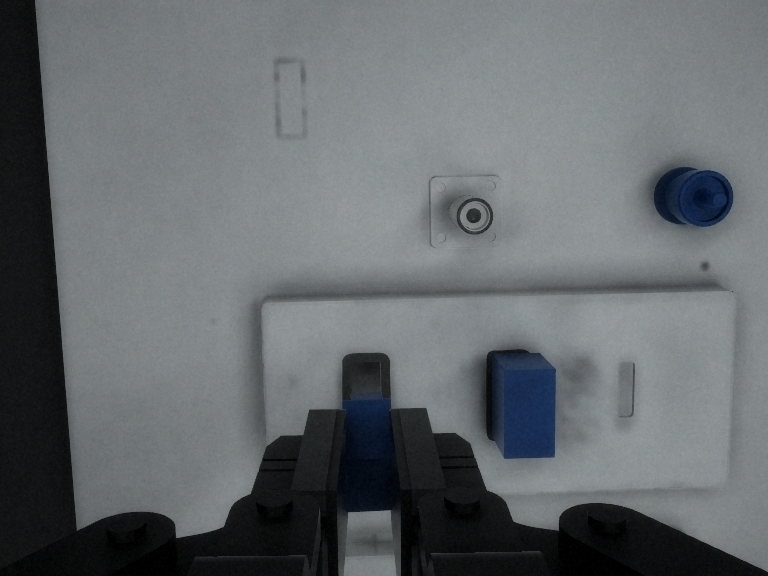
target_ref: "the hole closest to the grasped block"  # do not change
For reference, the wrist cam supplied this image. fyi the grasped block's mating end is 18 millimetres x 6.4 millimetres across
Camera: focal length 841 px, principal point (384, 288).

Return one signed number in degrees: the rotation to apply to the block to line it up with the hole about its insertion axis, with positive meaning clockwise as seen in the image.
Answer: 2
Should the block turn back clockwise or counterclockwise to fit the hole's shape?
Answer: clockwise
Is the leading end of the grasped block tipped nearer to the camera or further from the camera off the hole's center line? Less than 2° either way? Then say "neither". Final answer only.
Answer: neither
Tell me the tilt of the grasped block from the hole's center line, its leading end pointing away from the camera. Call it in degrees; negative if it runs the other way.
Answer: -1
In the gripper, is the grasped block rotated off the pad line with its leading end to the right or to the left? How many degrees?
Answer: 0°
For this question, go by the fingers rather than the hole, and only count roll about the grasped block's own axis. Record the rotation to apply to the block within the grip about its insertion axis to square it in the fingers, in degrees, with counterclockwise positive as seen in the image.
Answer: -2°
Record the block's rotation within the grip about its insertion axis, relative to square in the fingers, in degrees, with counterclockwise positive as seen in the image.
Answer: +2°
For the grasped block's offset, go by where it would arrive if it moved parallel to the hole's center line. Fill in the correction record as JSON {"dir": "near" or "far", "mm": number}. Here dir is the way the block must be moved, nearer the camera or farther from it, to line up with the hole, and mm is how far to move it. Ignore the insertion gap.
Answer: {"dir": "far", "mm": 2.5}
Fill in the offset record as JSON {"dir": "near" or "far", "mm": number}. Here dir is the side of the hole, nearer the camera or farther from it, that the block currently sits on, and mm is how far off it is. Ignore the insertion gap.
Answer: {"dir": "near", "mm": 2.5}
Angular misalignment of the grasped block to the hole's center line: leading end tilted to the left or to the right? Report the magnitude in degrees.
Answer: 1° right
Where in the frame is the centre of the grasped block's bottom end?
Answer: (368, 433)
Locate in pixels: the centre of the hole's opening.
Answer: (366, 400)
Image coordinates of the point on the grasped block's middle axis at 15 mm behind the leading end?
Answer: (368, 460)
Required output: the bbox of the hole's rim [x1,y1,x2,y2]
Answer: [350, 361, 382, 438]
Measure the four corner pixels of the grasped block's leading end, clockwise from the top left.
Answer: (350, 392), (381, 390), (385, 474), (355, 475)
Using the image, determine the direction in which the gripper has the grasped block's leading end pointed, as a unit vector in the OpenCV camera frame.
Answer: [-0.02, -0.17, 0.99]
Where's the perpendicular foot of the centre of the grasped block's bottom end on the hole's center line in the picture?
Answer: (370, 445)
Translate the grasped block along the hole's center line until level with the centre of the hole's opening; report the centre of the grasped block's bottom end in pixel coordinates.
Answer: (365, 390)
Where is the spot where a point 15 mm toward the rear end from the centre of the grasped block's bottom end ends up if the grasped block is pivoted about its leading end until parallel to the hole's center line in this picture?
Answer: (370, 459)
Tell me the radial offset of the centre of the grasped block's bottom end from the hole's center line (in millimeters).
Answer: 2.5
